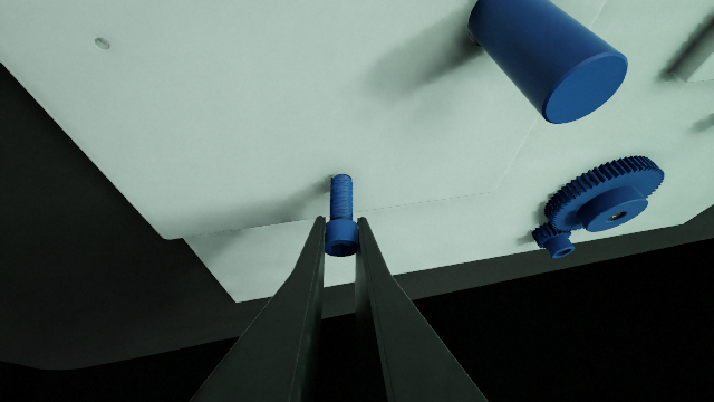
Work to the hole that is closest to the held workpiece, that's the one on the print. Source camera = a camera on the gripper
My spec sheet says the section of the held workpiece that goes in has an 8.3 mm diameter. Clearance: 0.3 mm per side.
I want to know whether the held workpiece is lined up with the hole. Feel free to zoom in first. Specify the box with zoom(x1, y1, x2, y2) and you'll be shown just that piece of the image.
zoom(280, 150, 400, 270)
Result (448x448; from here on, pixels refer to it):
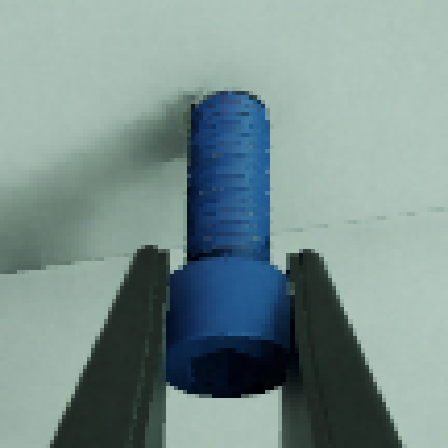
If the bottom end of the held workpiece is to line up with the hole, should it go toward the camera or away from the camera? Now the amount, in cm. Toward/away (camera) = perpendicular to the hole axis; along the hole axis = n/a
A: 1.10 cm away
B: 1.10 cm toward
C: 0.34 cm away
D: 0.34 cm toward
C
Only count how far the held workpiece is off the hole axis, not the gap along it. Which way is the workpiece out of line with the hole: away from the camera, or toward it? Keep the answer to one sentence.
It is out of line toward the camera.
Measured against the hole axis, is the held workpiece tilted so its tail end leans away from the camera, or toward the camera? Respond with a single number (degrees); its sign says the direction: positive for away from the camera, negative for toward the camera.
1
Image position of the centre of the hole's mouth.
(224, 120)
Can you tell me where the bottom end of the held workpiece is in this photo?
(229, 118)
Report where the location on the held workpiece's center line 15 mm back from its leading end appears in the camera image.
(229, 242)
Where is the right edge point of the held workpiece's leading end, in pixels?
(270, 115)
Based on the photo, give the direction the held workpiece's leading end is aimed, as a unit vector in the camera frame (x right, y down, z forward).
[-0.03, -0.82, 0.57]
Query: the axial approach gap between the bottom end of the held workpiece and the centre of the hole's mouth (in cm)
0.27 cm
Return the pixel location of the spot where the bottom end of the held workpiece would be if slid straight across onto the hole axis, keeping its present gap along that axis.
(228, 140)
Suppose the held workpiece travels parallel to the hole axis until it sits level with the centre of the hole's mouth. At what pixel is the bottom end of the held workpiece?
(225, 98)
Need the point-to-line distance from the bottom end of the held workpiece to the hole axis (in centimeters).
0.35 cm
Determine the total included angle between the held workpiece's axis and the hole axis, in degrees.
9°
